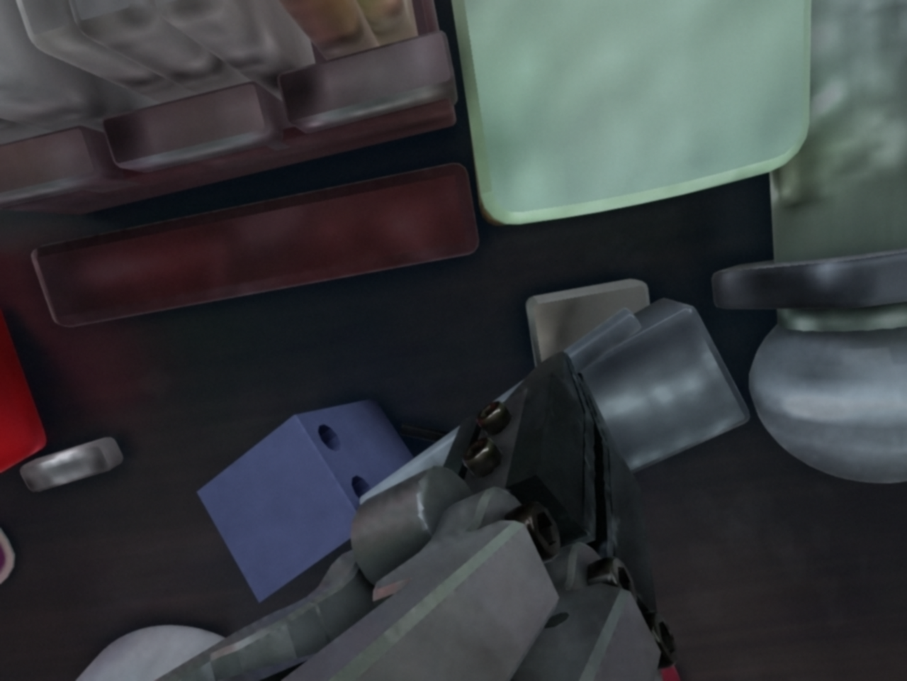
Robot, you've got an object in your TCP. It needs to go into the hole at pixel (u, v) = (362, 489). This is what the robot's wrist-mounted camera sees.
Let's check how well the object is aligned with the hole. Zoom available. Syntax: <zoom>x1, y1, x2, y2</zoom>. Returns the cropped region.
<zoom>310, 430, 450, 570</zoom>
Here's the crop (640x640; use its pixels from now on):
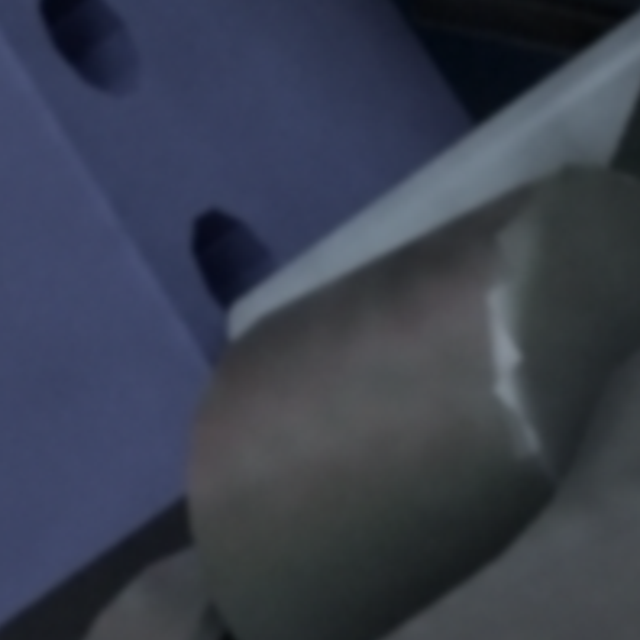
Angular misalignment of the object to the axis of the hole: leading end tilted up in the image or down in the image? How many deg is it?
0°
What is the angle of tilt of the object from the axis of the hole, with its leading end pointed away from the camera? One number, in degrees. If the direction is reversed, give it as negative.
1
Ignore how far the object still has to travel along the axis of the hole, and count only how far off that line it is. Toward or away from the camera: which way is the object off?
Toward the camera
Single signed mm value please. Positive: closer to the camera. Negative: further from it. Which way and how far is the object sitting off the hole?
7.3
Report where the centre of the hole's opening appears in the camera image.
[242, 273]
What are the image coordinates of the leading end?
[260, 352]
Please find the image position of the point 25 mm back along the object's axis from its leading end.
[588, 118]
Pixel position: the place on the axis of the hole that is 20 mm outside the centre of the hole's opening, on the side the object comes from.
[486, 95]
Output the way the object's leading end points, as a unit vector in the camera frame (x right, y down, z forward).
[-0.78, 0.60, 0.18]
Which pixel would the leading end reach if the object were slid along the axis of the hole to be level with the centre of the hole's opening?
[231, 372]
